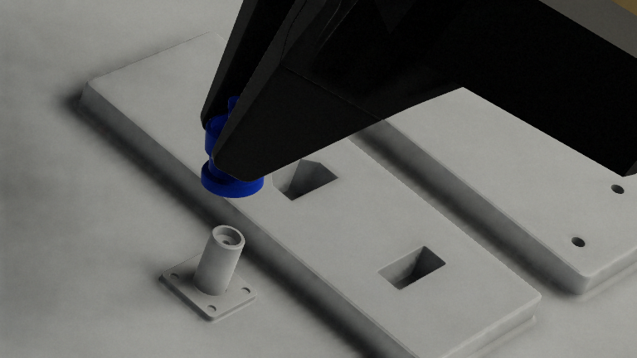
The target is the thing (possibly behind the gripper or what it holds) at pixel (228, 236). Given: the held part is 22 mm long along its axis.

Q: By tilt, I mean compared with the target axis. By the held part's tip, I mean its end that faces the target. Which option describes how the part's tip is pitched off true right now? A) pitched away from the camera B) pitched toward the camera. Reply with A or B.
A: B

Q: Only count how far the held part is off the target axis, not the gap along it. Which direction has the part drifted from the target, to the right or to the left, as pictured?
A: It has drifted to the left.

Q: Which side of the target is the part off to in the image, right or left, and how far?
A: Left, 4 mm

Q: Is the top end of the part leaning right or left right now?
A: Left

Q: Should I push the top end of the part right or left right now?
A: Right

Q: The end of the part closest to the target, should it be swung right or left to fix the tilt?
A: It should be swung left.

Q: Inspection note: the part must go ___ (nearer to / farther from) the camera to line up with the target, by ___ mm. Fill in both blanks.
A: Nearer to, 1 mm

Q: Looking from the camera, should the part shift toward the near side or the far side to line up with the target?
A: Near side
